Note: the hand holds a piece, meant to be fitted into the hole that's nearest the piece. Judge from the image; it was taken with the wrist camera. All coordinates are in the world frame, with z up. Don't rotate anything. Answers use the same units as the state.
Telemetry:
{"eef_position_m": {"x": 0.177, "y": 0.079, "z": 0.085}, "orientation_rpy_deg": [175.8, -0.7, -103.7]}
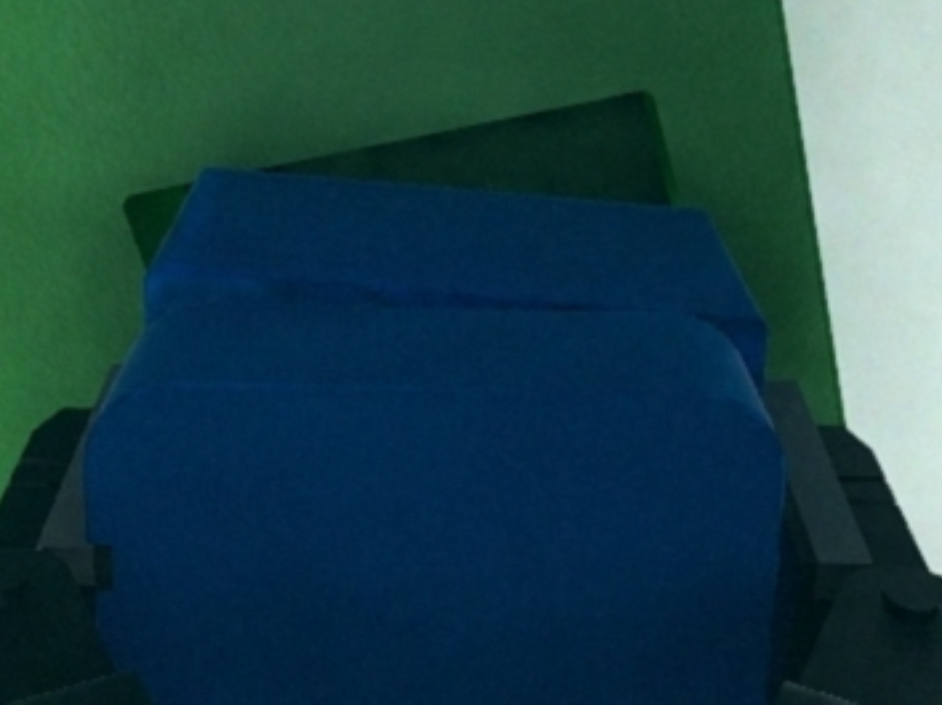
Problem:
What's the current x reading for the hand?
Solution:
0.177 m
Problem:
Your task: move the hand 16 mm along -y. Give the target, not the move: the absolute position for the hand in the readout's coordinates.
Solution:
{"x": 0.177, "y": 0.063, "z": 0.085}
